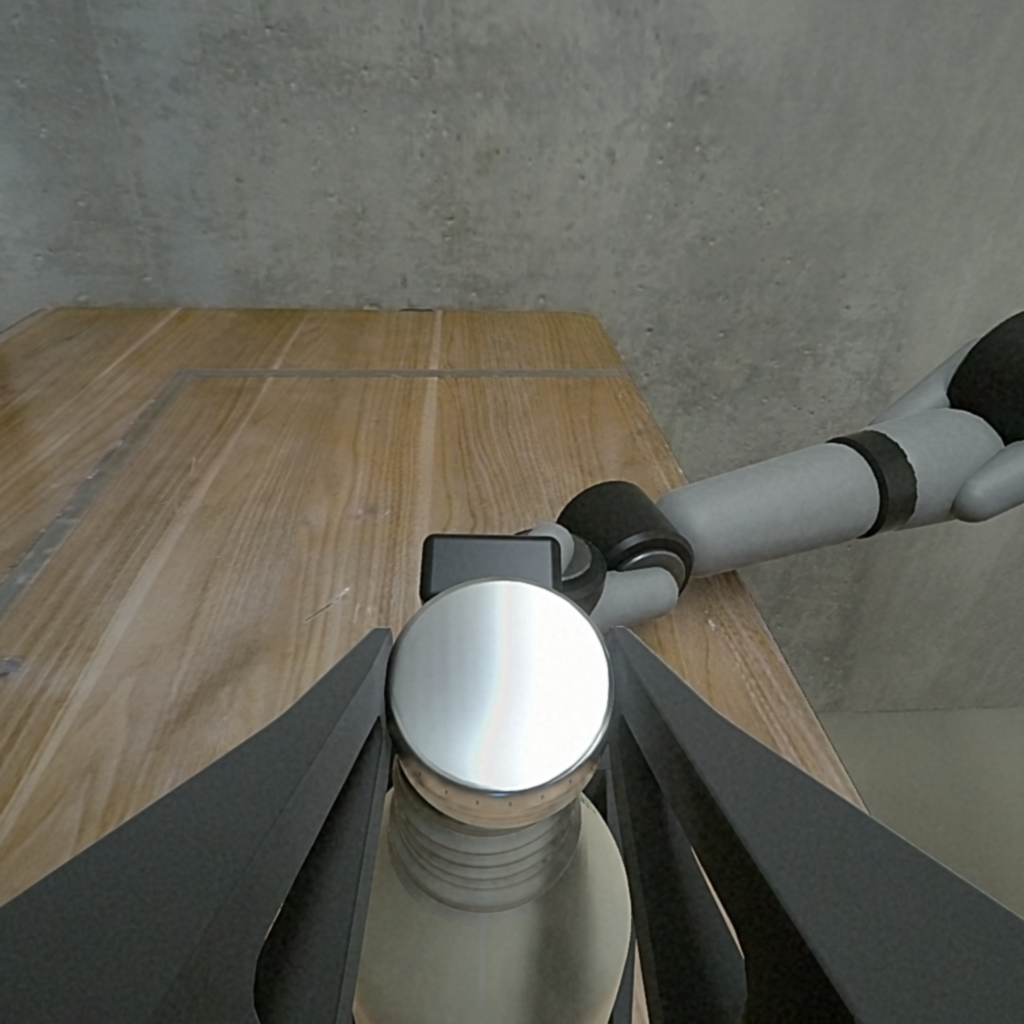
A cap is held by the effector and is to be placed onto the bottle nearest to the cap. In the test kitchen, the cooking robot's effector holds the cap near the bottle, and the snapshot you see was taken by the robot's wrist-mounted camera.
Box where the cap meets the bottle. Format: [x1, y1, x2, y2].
[330, 550, 670, 890]
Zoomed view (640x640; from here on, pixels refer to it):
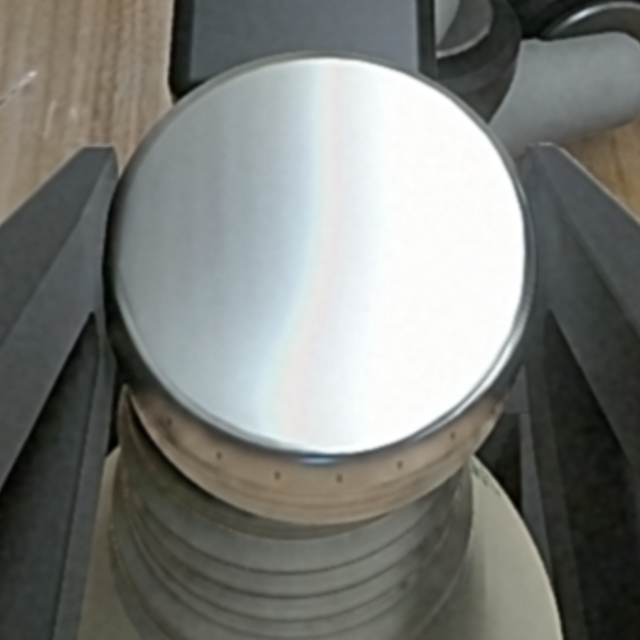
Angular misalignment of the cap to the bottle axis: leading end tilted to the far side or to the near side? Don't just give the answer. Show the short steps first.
If it were straight, the cap would be seen about 39° from end-on
It's seen about 20° from end-on
Its tail end leans 39 - 20 = 19° to the near side, so its leading end points to the far side
Final answer: far side
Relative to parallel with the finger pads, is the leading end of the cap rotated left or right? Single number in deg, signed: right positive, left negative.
0
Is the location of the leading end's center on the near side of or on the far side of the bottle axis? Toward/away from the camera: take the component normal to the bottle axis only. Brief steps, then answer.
Leading end at [320, 305], bottle at [295, 363]
Gap along the axis ≈ 7.4 mm
Pushed straight on, it lands at [318, 354]
Its miss has a component of 8.9 px to the far side
Scale that way ≈ 8.58 px/mm
Offset = 8.9 / 8.58 = 1.0 mm
Final answer: far side
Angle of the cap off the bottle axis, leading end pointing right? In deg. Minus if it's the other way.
1
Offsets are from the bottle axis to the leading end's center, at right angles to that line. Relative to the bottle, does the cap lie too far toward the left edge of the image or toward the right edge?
It lies too far toward the right edge.
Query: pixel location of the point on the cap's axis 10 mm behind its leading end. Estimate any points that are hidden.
[320, 265]
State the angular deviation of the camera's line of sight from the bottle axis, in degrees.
37°
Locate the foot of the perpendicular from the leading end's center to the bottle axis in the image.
[296, 313]
